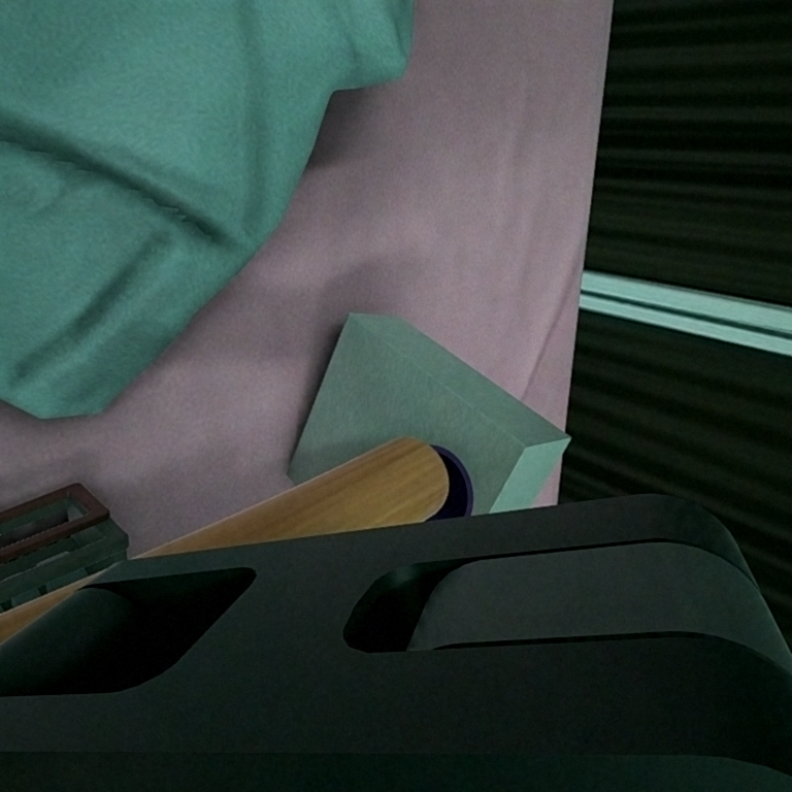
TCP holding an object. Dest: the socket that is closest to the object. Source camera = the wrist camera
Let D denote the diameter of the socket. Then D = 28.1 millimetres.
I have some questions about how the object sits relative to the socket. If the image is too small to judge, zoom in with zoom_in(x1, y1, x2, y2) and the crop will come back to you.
zoom_in(270, 300, 580, 610)
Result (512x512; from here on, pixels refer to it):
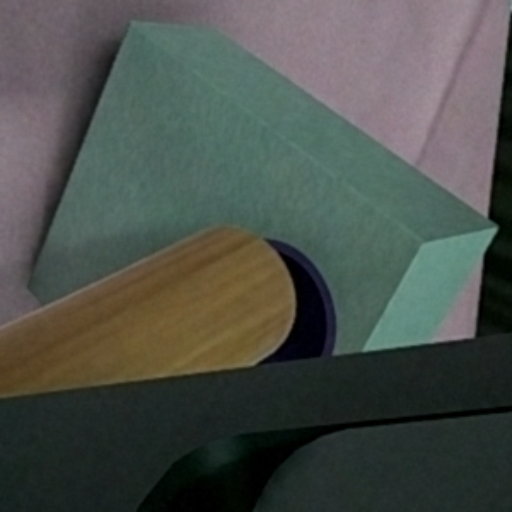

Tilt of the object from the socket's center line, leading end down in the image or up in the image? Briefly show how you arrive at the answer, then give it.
Leading end at (237, 290)
50 mm back along its center line: (75, 384)
If it were straight, that would be at (35, 336)
The difference has a component of 56.2 px down in the image
At about 6.49 px/mm, that's 56.2 / 6.49 = 8.7 mm
Its tail end leans asin(8.7 / 50) = 10° that way, so its leading end points up in the image
Answer: up

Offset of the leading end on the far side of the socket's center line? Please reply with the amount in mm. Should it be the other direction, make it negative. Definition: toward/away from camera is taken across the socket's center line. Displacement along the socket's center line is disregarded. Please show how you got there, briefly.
Leading end at (237, 290), socket at (270, 316)
Gap along the axis ≈ 14.2 mm
Pushed straight in, it lands at (281, 280)
Its miss has a component of 19.1 px towards the camera
Scale that way ≈ 3.78 px/mm
Offset = 19.1 / 3.78 = 5.1 mm
Answer: -5.1

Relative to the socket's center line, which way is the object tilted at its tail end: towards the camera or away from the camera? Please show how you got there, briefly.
Leading end at (237, 290)
50 mm back along its center line: (75, 384)
If it were straight, that would be at (35, 336)
The difference has a component of 23.7 px towards the camera
At about 4.09 px/mm, that's 23.7 / 4.09 = 5.8 mm
Its tail end leans asin(5.8 / 50) = 7° that way, so its leading end points away from the camera
Answer: towards

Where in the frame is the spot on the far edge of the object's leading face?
(184, 305)

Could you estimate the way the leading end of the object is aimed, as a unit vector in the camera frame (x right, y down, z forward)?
[0.52, -0.18, 0.84]

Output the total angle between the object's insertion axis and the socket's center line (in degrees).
12
